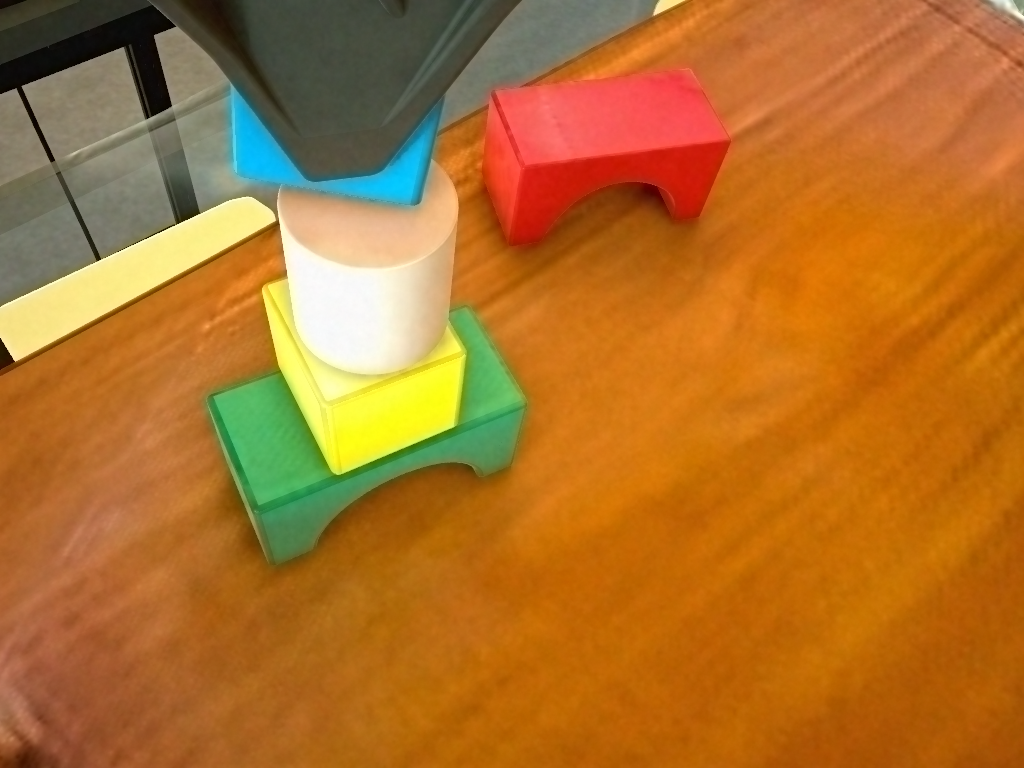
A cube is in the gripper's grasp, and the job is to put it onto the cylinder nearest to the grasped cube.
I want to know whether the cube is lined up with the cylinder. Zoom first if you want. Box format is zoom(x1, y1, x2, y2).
zoom(90, 0, 480, 390)
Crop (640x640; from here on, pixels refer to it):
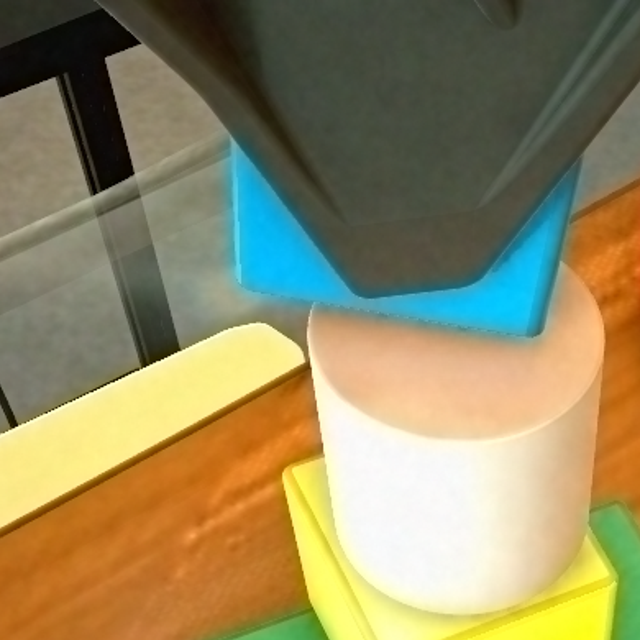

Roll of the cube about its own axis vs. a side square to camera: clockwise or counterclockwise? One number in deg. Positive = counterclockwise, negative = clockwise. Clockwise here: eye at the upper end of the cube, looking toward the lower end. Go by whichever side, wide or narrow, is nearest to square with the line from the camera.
-2

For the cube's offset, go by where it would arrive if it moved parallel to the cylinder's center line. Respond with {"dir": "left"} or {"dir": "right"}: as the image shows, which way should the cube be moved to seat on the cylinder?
{"dir": "right"}

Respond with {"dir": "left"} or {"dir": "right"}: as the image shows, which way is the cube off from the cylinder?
{"dir": "left"}

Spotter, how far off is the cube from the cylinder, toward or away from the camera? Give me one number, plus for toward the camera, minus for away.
-13 mm

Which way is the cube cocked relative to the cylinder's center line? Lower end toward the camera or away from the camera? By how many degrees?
Away, 4°

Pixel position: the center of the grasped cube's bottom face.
(407, 204)

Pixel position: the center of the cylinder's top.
(458, 327)

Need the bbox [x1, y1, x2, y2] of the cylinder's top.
[308, 224, 605, 442]

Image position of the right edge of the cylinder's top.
(605, 325)

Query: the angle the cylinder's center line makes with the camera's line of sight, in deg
43°

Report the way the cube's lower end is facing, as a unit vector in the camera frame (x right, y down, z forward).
[-0.23, 0.47, 0.85]

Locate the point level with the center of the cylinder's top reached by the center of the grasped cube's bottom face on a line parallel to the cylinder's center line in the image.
(408, 230)
